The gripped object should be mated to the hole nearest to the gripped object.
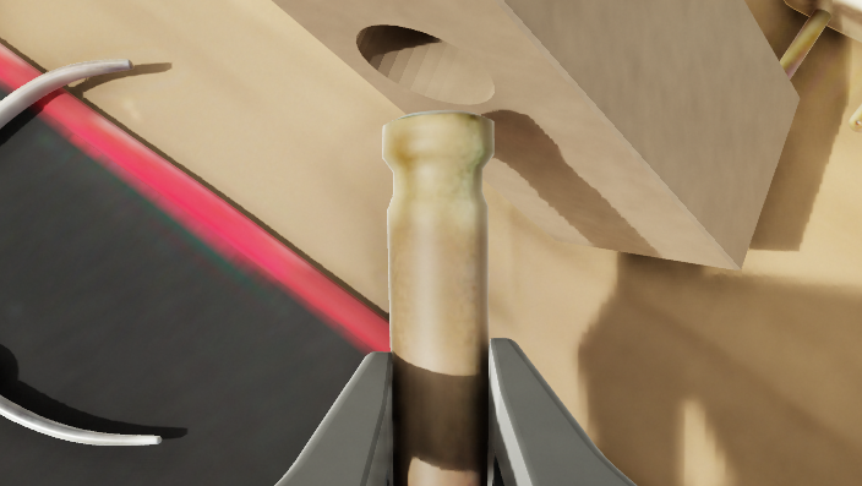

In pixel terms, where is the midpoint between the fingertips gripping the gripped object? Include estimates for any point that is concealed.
(439, 382)

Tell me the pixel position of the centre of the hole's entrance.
(424, 66)

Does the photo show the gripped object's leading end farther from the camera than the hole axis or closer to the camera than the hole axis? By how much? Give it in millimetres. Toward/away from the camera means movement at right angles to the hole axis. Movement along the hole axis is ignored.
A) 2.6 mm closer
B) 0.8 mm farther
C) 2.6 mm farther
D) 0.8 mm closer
D

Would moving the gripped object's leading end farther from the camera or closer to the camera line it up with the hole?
Farther

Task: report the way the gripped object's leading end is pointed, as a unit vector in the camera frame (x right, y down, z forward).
[-0.04, -1.00, 0.04]

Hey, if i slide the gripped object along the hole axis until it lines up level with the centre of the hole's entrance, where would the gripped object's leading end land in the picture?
(454, 78)

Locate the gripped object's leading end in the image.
(437, 117)

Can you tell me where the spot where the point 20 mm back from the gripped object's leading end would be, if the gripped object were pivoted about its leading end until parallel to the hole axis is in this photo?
(377, 254)

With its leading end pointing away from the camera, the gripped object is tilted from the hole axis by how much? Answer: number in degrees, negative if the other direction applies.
-7

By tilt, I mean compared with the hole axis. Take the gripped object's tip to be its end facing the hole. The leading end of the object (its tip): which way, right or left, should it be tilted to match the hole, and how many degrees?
Right, 26°

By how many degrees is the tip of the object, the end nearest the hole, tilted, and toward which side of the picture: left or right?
26° to the left

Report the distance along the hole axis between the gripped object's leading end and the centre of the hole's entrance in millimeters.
5.9 mm
